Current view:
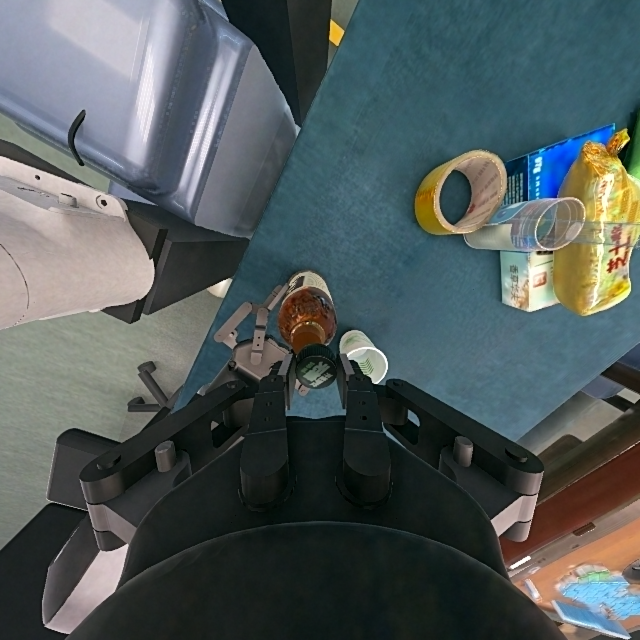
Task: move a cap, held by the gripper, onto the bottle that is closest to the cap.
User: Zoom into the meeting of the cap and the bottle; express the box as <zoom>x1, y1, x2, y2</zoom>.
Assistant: <zoom>280, 290, 380, 390</zoom>
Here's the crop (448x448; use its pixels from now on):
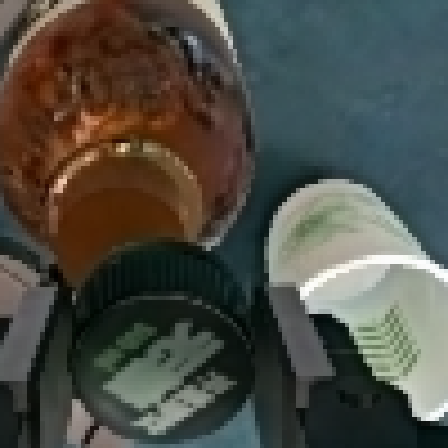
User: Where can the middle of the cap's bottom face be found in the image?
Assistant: [161, 314]
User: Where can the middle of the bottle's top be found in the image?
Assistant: [120, 247]
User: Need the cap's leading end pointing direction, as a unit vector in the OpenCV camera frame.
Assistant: [-0.02, -0.40, 0.92]
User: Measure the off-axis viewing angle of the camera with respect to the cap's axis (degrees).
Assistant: 34
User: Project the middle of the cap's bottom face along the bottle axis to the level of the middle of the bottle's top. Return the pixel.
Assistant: [161, 269]
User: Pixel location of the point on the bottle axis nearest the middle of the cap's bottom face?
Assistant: [117, 291]
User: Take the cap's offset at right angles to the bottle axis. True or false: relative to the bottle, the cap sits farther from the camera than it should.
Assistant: True
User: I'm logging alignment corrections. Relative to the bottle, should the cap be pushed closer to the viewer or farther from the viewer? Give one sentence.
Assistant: It should be pushed closer to the viewer.
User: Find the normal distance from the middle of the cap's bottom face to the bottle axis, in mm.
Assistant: 9
